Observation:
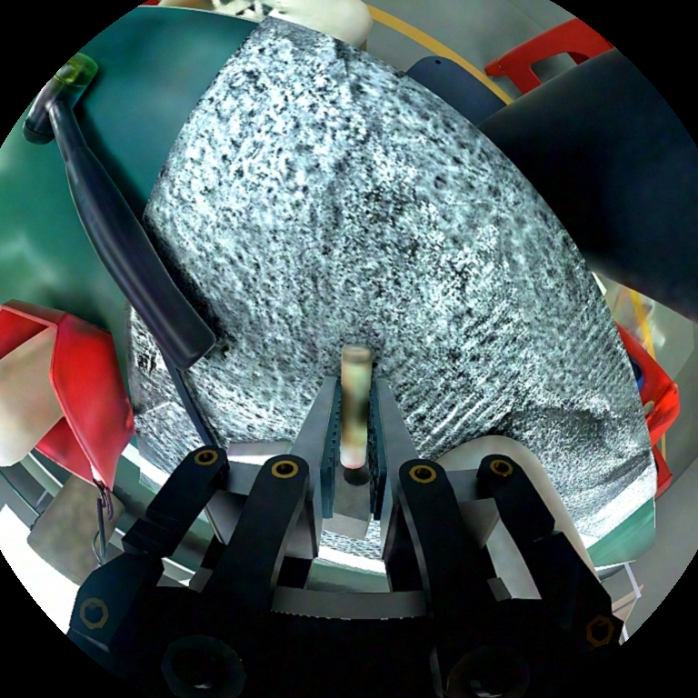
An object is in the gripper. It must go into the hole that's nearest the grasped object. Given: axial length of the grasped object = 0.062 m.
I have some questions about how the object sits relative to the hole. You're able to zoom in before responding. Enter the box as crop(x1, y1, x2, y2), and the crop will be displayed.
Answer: crop(280, 380, 420, 520)
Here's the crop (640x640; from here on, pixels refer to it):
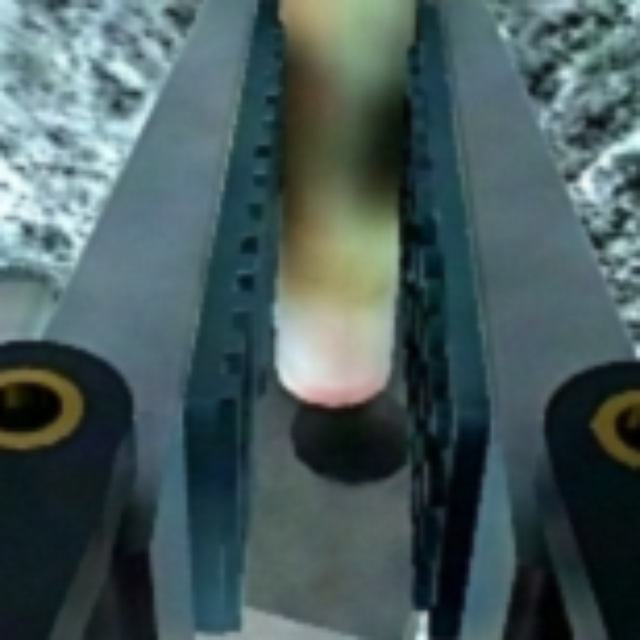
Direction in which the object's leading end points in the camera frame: [-0.02, 0.95, 0.32]

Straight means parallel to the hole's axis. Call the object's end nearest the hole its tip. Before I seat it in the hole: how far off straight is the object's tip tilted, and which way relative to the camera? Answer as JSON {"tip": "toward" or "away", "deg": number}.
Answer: {"tip": "toward", "deg": 8}

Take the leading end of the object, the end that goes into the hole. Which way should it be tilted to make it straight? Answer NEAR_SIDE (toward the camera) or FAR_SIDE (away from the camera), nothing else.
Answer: FAR_SIDE
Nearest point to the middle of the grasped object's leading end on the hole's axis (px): (354, 423)
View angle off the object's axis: 48 deg
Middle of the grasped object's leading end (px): (333, 375)
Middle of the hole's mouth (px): (354, 433)
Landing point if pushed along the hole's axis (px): (332, 386)

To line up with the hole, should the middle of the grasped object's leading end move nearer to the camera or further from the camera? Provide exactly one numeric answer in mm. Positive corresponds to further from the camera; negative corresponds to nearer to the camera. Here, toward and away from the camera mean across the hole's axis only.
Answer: -6.7
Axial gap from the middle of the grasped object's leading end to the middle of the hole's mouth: 1.9 mm
